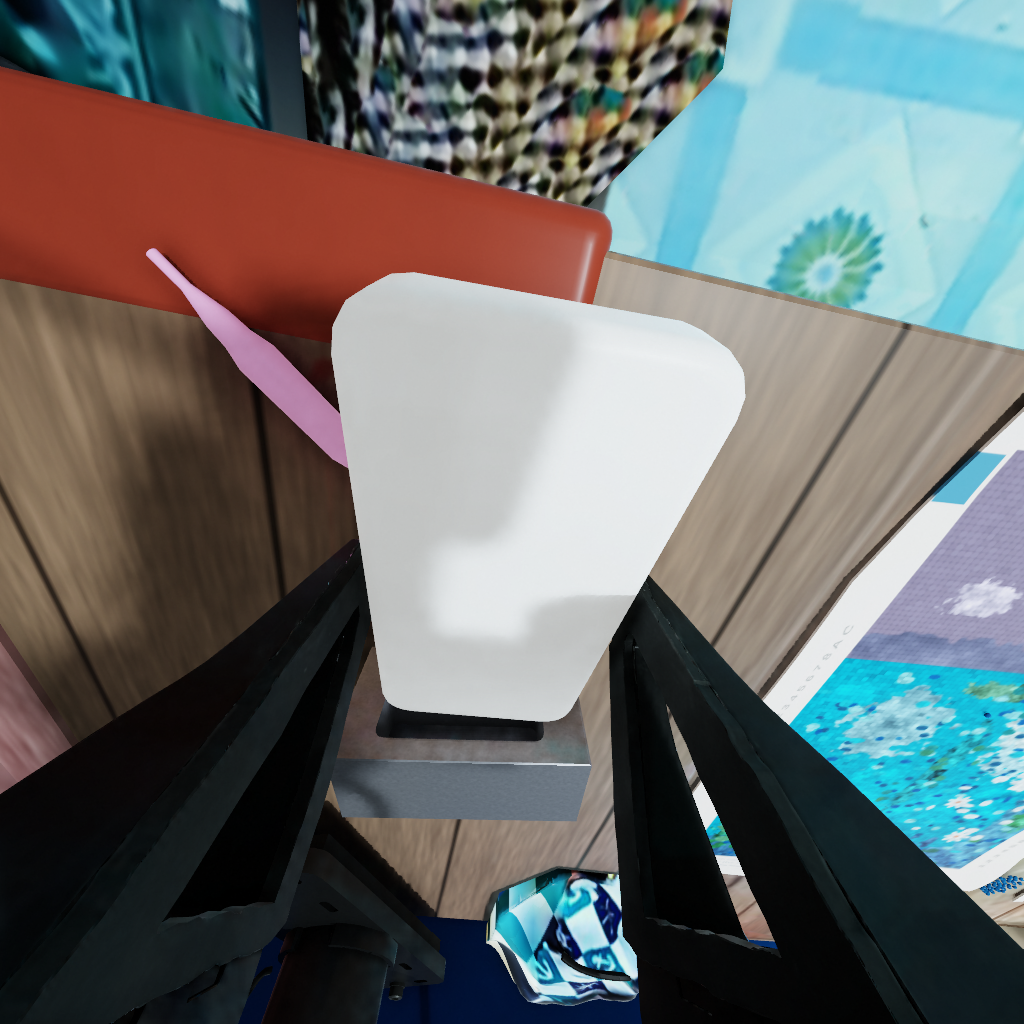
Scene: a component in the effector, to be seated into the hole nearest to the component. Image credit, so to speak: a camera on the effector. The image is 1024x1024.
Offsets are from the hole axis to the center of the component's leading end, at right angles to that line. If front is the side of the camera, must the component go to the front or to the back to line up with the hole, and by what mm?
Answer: To the back, 4.6 mm.
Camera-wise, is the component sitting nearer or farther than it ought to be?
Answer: nearer
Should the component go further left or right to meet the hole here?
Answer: left
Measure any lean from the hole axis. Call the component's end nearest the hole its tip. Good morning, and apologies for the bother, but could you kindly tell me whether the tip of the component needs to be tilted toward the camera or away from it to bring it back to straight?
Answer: Toward
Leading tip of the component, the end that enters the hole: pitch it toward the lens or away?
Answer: Toward the lens
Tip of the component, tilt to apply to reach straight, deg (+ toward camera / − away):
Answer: 13°
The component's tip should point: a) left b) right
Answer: b
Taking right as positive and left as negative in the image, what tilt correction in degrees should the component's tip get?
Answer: 4°
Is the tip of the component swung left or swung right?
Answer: It's swung left.
